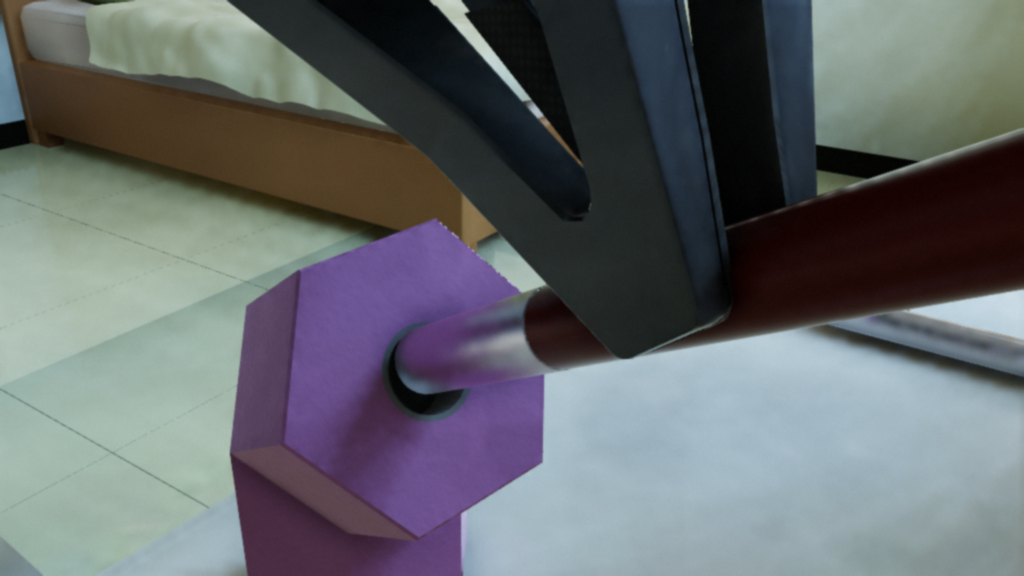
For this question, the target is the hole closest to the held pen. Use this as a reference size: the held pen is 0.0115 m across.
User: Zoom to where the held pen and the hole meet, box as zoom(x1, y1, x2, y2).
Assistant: zoom(320, 240, 550, 470)
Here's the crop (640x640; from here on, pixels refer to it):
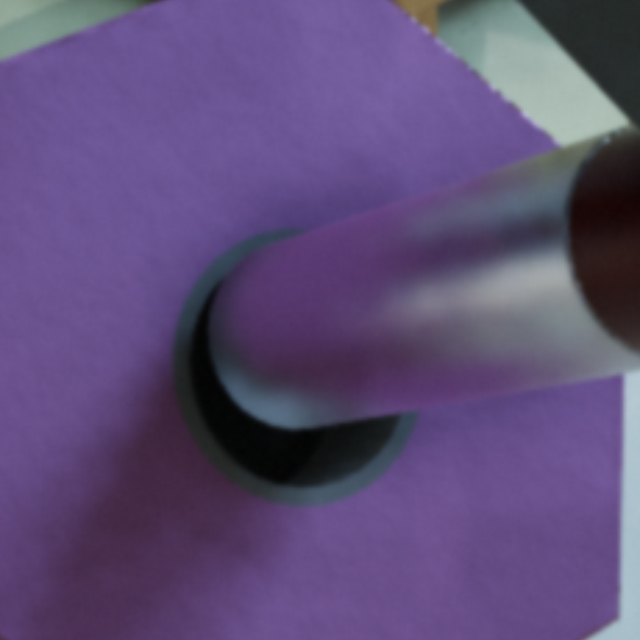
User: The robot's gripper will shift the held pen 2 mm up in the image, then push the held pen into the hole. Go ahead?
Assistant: Not yet. That move goes the wrong way. Shift the held pen 2 mm down in the image. Then guide it straight in.
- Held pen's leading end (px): (290, 336)
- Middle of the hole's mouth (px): (301, 366)
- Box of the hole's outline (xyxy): [190, 247, 407, 487]
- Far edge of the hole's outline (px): (403, 337)
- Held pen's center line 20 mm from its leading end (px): (448, 296)
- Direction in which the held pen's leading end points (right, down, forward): [-0.52, 0.18, 0.84]
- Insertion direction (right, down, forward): [-0.52, 0.20, 0.83]
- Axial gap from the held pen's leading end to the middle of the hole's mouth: 0 mm
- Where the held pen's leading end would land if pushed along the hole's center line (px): (288, 336)
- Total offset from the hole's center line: 2 mm
